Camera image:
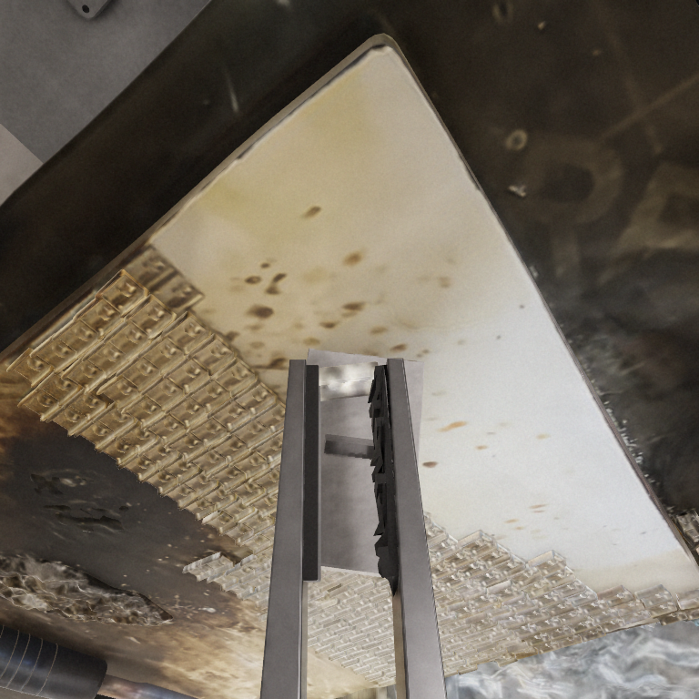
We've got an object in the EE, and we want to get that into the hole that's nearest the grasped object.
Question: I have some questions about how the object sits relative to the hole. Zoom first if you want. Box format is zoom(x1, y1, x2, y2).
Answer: zoom(270, 330, 430, 490)
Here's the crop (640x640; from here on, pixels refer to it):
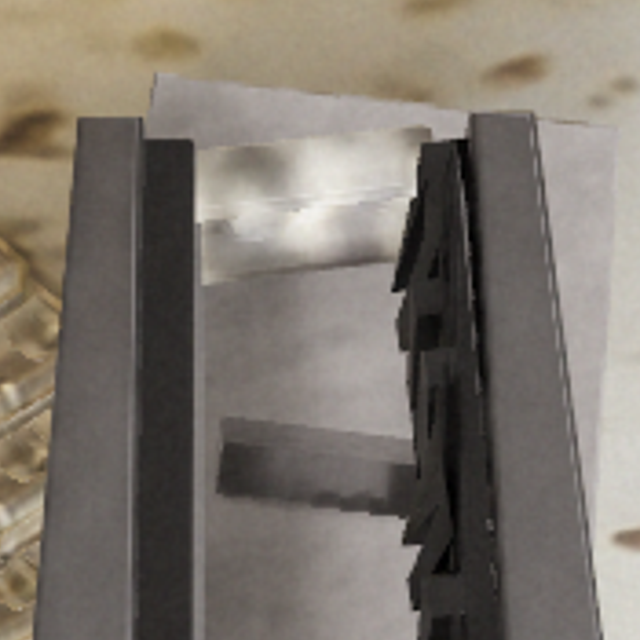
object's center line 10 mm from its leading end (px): x=306, y=186
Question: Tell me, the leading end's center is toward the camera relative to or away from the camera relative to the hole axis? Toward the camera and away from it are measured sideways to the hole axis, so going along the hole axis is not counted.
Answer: away
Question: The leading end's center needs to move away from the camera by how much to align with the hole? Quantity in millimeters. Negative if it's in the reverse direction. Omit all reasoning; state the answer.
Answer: -6.2
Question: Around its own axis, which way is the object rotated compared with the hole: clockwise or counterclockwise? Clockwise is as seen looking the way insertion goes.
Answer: counterclockwise
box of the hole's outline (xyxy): [209, 415, 440, 521]
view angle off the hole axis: 15 degrees
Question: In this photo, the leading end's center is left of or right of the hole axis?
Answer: left
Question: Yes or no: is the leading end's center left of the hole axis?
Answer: yes
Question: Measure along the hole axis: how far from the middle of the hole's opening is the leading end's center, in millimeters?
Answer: Can't tell exactly when looking along the axis: probably 26 to 44 mm. A side view would help.
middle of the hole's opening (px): x=325, y=468
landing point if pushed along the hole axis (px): x=298, y=389
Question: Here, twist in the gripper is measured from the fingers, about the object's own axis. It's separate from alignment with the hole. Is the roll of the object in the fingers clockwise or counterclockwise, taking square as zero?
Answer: counterclockwise
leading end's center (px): x=305, y=243
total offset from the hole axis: 6.7 mm
